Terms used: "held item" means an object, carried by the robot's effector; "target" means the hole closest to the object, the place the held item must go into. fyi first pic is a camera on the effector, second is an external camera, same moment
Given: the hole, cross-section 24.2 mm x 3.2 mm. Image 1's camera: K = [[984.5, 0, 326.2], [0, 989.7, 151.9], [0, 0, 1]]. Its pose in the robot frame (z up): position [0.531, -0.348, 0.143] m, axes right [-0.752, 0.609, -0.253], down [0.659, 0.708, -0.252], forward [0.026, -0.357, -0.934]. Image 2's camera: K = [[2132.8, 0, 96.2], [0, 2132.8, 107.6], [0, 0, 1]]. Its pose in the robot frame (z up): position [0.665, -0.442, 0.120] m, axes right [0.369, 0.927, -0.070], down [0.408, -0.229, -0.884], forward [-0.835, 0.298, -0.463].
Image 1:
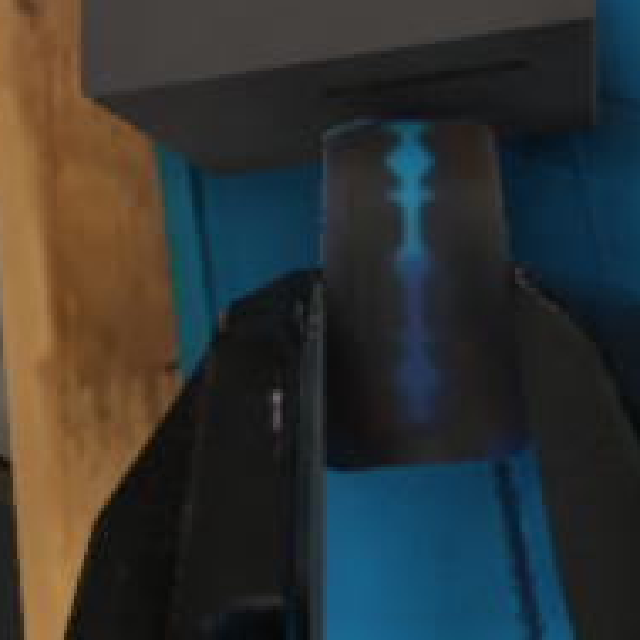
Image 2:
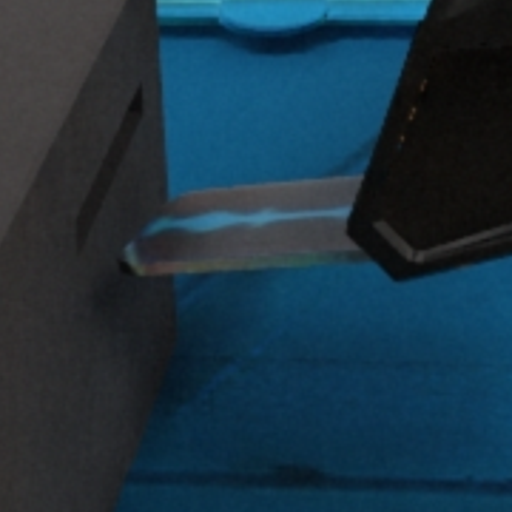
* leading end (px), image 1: (408, 118)
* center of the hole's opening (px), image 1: (423, 79)
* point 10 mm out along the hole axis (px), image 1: (431, 161)
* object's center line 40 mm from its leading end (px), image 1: (420, 460)
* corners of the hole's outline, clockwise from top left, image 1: (320, 90), (525, 58), (527, 68), (327, 98)
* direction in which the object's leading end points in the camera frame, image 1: [0.00, -0.91, 0.42]
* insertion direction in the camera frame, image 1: [-0.06, -0.96, 0.28]
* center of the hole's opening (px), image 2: (111, 164)
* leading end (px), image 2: (143, 231)
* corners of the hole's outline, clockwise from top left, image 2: (141, 80), (143, 112), (77, 257), (74, 222)
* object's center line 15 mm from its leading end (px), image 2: (320, 219)
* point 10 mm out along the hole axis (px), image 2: (230, 170)
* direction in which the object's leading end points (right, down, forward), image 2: [-0.94, 0.09, 0.33]
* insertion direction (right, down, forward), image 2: [-0.97, -0.05, 0.24]
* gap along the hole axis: 3.1 mm
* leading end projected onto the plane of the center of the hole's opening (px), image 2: (107, 229)
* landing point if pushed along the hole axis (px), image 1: (406, 94)
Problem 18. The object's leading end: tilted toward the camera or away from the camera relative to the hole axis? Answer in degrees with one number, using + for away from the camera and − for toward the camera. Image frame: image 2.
6.2
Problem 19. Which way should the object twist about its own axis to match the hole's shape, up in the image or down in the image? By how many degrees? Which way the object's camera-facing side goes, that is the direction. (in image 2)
down, 13.5°
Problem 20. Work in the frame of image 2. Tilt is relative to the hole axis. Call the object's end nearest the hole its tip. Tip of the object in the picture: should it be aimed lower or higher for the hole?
higher
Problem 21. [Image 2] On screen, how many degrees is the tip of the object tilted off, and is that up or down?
7.3°, down
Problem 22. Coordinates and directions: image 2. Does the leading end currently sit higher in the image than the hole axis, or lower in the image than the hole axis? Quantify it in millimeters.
lower, 5.4 mm
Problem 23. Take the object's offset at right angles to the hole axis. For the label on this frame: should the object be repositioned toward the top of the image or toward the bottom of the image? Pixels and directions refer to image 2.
Top
